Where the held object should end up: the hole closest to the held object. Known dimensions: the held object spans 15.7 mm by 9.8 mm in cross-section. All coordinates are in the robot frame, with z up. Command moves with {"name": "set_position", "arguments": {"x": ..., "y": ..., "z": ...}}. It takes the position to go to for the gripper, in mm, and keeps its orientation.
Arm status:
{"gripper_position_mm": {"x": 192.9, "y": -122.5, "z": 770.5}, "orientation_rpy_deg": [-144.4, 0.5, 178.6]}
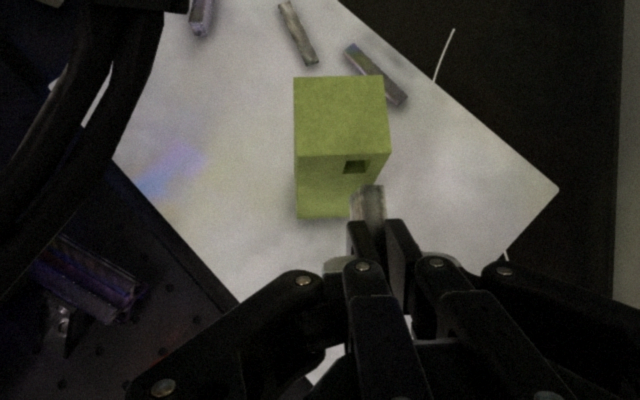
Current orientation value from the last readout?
[-144.4, 0.5, 178.6]

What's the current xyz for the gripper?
{"x": 192.9, "y": -122.5, "z": 770.5}

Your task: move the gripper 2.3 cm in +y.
{"name": "set_position", "arguments": {"x": 192.9, "y": -99.5, "z": 770.5}}
